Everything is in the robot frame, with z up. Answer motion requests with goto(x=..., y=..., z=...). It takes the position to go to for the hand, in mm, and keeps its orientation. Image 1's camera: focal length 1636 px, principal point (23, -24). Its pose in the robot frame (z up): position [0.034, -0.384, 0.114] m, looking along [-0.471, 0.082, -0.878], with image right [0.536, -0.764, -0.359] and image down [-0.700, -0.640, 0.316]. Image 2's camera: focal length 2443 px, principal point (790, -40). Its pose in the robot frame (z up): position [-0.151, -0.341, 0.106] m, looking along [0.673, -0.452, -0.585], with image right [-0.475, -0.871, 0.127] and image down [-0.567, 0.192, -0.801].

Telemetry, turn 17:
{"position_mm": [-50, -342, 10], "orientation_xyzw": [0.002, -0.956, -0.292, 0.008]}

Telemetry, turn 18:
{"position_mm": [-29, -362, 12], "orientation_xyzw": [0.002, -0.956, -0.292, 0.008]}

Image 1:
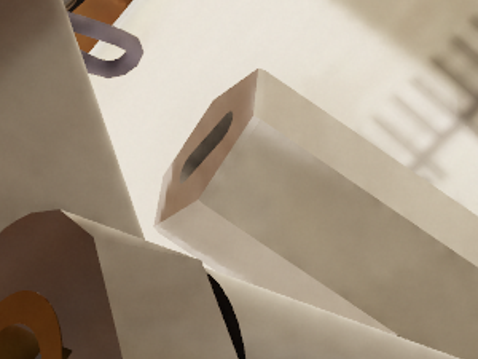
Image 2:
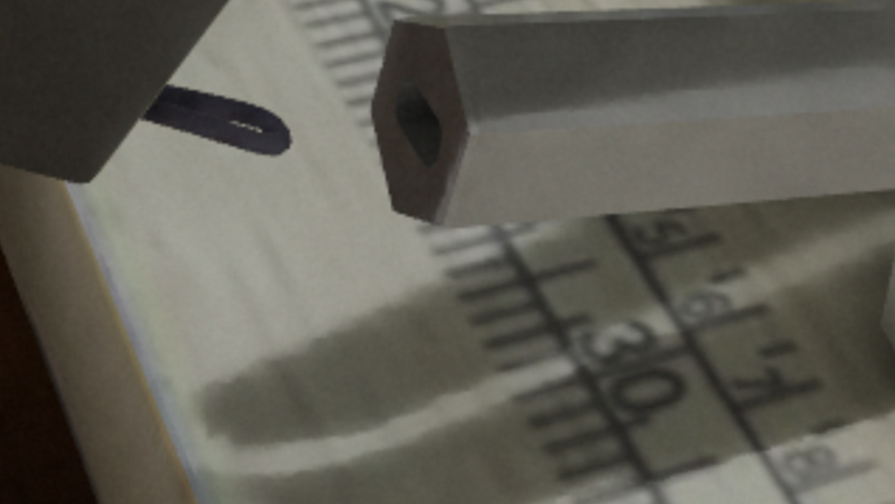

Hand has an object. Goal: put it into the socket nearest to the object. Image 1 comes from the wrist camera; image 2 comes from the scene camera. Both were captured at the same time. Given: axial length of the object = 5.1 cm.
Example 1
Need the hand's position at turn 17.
[-50, -342, 10]

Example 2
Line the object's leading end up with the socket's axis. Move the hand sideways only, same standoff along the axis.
goto(x=-31, y=-362, z=14)
